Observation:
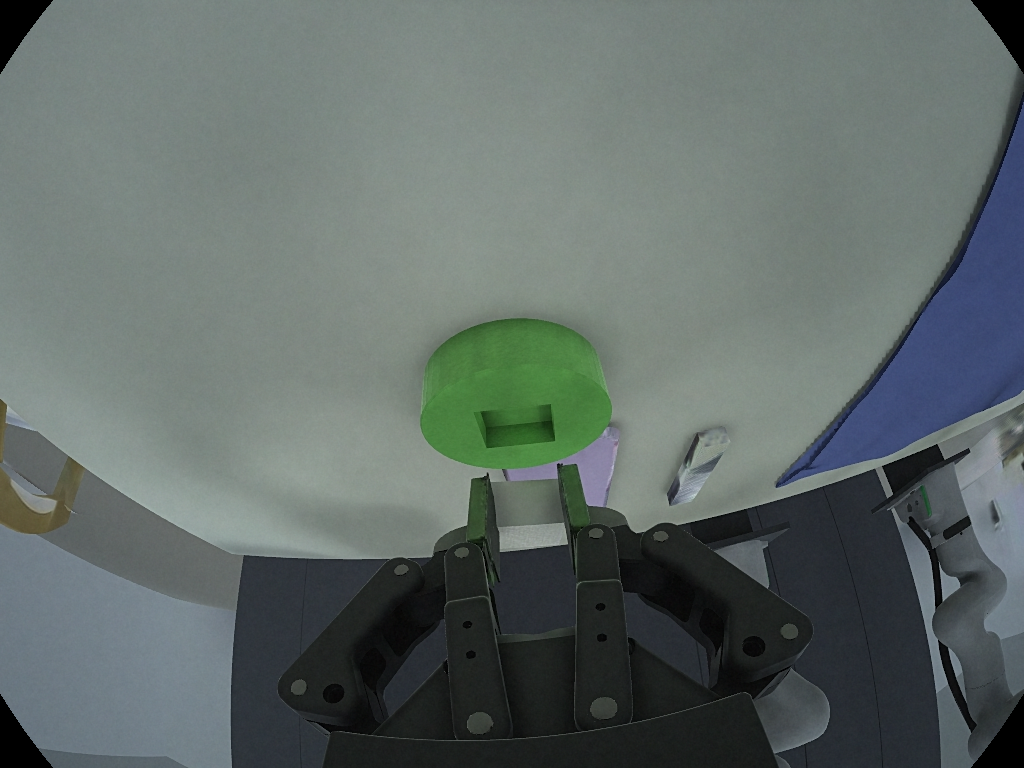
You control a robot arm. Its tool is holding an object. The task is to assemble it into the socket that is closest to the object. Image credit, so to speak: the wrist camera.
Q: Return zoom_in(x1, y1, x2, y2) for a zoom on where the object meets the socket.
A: zoom_in(430, 340, 640, 550)
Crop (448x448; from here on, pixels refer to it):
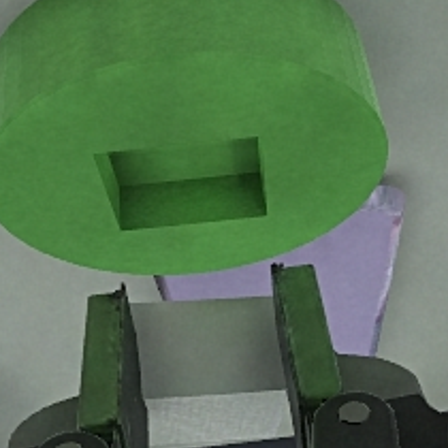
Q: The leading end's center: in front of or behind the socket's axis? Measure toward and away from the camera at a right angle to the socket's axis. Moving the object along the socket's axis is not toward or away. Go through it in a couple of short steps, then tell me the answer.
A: Leading end at (199, 329), socket at (186, 187)
Gap along the axis ≈ 29.5 mm
Pushed straight in, it lands at (188, 208)
Its miss has a component of 21.3 px away from the viewer
Scale that way ≈ 2.29 px/mm
Offset = 21.3 / 2.29 = 9.3 mm
So: Behind
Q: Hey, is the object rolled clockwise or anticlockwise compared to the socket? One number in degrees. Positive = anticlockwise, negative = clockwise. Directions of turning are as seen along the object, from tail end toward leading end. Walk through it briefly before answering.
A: Across its leading end, its midline runs from (128, 333) to (269, 325)
Matched to the socket, that would run from (128, 337) to (270, 321)
So it's rolled about 8° clockwise
So: -8
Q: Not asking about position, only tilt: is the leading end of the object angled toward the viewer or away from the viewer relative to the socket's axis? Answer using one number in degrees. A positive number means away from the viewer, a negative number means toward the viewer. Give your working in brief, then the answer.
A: Leading end at (199, 329)
20 mm back along its center line: (209, 418)
If it were straight, that would be at (207, 420)
The difference has a component of 1.6 px toward the viewer
At about 1.36 px/mm, that's 1.6 / 1.36 = 1.2 mm
Its tail end leans asin(1.2 / 20) = 3° that way, so its leading end points away from the viewer
So: 3
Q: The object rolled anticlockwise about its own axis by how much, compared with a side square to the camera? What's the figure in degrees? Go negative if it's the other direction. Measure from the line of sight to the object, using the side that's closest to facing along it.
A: -7
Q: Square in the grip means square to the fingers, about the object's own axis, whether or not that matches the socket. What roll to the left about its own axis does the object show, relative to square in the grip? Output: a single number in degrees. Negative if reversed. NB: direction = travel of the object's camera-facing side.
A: -10
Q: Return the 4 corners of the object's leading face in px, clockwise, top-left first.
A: (128, 303), (279, 294), (260, 352), (127, 360)
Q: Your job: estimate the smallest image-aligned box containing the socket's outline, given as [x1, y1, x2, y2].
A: [93, 135, 267, 231]
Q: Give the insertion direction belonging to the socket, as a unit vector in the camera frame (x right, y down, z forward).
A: [-0.07, -0.79, 0.61]
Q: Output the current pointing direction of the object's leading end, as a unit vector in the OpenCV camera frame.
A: [-0.08, -0.75, 0.65]
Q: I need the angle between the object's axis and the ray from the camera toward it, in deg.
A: 65°
